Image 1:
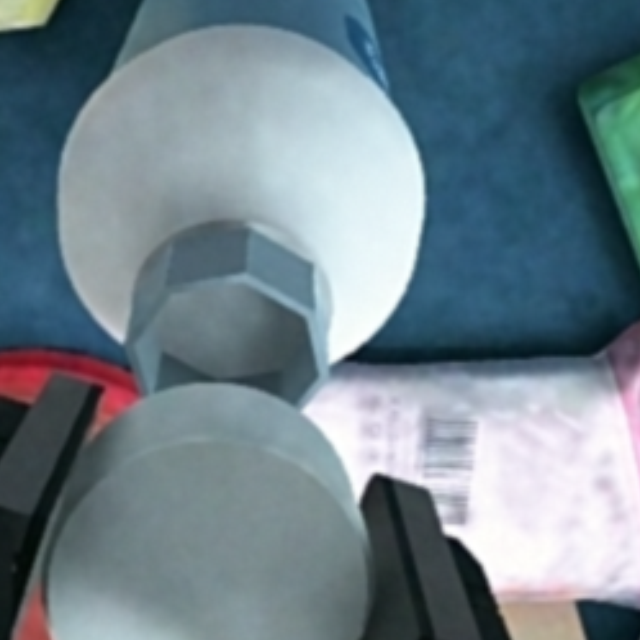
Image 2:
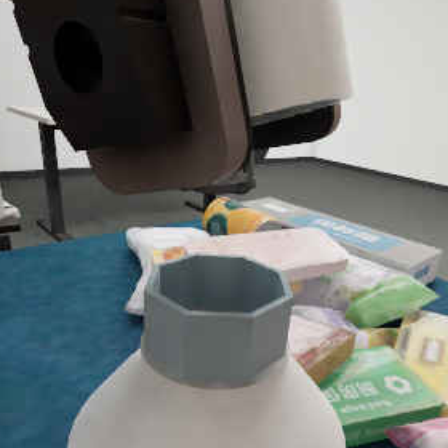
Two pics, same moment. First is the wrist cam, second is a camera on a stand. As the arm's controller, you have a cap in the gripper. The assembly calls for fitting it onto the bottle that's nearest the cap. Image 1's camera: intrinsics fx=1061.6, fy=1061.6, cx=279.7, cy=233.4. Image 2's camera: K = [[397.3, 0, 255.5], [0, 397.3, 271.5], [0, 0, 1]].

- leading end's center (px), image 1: (210, 523)
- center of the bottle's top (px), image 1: (227, 361)
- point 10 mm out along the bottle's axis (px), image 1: (223, 403)
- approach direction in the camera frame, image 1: [0.01, -0.48, 0.88]
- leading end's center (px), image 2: (246, 123)
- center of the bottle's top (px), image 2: (220, 280)
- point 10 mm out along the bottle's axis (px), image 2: (223, 233)
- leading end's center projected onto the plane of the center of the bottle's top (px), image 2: (233, 283)
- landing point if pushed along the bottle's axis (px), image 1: (224, 377)
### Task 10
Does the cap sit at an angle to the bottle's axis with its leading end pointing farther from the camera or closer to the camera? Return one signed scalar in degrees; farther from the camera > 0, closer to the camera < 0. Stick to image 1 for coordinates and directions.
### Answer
19
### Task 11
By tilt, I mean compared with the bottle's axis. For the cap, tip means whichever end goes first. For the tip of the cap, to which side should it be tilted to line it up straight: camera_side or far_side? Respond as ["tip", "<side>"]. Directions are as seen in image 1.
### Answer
["tip", "camera_side"]
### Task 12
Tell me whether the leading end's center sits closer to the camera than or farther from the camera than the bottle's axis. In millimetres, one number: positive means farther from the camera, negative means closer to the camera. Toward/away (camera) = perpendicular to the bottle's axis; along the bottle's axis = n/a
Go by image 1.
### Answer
2.9
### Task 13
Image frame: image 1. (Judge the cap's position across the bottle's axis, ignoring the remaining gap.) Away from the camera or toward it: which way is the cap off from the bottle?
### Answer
away
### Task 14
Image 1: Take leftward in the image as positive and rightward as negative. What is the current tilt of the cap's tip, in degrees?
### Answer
2°
